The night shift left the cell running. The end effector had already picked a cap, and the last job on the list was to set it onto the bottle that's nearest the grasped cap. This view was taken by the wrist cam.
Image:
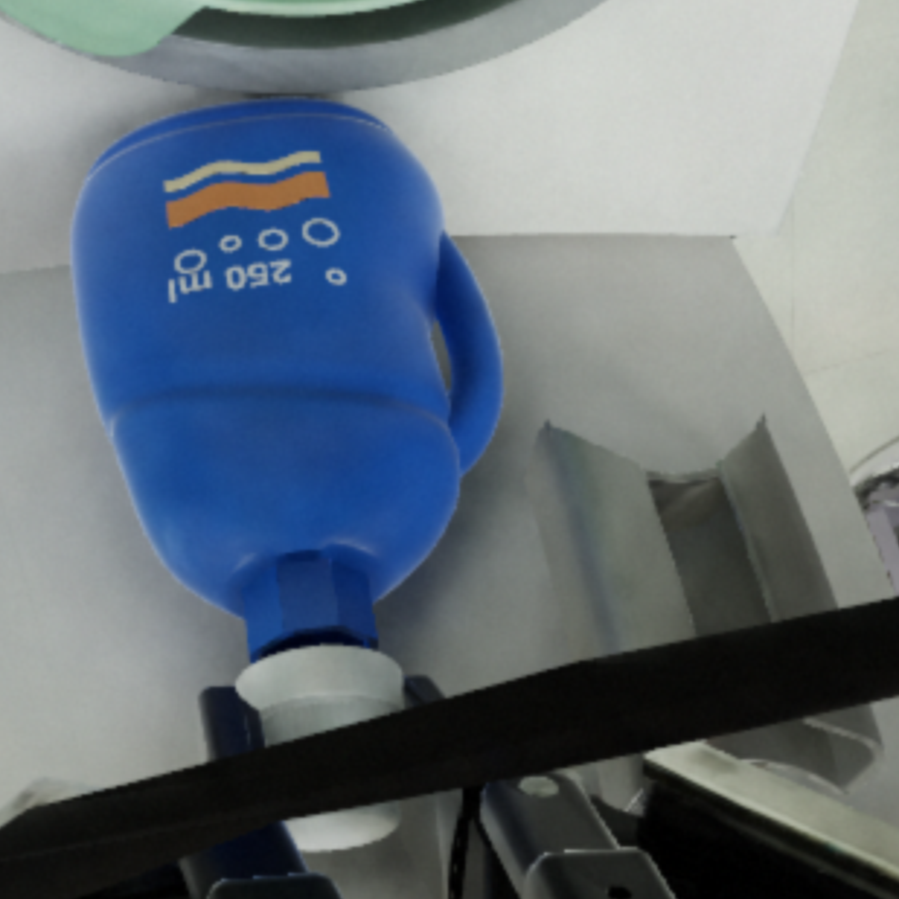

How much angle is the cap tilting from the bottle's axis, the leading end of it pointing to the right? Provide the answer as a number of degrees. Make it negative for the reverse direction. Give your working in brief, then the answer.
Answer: Leading end at (318, 680)
20 mm back along its center line: (332, 809)
If it were straight, that would be at (334, 806)
The difference has a component of 1.9 px to the left
At about 7.07 px/mm, that's 1.9 / 7.07 = 0.3 mm
Its back end leans asin(0.3 / 20) = 1° that way, so its leading end points to the right
=> 1
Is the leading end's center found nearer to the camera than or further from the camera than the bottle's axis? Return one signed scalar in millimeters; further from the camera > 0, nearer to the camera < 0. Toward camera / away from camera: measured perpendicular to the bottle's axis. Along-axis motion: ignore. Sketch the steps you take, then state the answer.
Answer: Leading end at (318, 680), bottle at (314, 659)
Gap along the axis ≈ 1.5 mm
Pushed straight on, it lands at (317, 671)
Its miss has a component of 12.6 px further from the camera
Scale that way ≈ 3.17 px/mm
Offset = 12.6 / 3.17 = 4.0 mm
=> 4.0
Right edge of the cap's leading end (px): (402, 670)
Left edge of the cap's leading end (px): (233, 690)
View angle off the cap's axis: 66°
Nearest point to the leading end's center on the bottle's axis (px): (315, 668)
